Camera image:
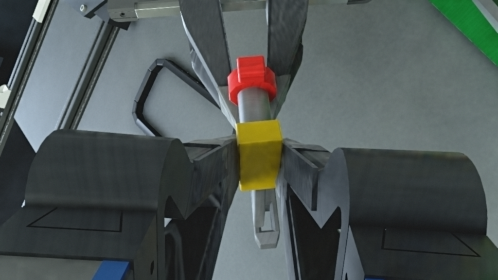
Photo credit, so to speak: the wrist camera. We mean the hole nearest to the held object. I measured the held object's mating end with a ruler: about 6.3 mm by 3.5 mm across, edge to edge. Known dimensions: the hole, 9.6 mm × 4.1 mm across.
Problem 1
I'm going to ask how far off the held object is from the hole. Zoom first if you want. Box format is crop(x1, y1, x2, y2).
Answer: crop(220, 160, 330, 270)
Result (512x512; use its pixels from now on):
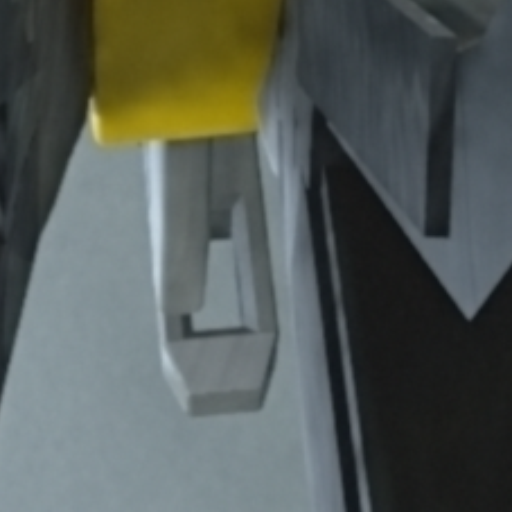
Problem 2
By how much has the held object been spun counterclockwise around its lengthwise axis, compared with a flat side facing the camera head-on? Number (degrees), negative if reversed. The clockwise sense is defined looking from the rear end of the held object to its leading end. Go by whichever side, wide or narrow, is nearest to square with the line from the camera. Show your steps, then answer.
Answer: Across its leading end, its midline runs from (155, 296) to (202, 291)
Square to the camera, that would run from (155, 293) to (202, 293)
So it's rolled about 7° counterclockwise
Answer: 7
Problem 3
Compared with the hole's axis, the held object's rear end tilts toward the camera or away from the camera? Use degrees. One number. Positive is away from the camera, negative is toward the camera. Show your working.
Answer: Leading end at (179, 293)
30 mm back along its center line: (180, 51)
If it were straight, that would be at (175, 142)
The difference has a component of 96.2 px away from the camera
At about 14.58 px/mm, that's 96.2 / 14.58 = 6.6 mm
Its rear end leans asin(6.6 / 30) = 13° that way, so its leading end points toward the camera
Answer: 13
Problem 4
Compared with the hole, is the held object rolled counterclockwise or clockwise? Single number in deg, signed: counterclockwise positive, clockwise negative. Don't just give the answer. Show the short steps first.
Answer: Across its leading end, its midline runs from (155, 296) to (202, 291)
Matched to the hole, that would run from (155, 295) to (202, 292)
So it's rolled about 2° counterclockwise
Answer: 2
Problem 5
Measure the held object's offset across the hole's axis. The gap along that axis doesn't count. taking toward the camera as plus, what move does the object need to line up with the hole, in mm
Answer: -3.6 mm
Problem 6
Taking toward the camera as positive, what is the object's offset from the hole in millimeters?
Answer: 3.6 mm
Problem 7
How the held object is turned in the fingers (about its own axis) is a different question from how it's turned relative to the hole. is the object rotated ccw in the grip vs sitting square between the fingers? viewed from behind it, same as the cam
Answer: yes
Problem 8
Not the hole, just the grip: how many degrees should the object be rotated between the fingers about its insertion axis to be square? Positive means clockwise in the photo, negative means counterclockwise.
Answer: 10°
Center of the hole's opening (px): (213, 265)
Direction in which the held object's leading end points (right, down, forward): [0.01, 0.65, 0.76]
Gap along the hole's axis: 4.0 mm
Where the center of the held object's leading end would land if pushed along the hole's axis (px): (179, 310)
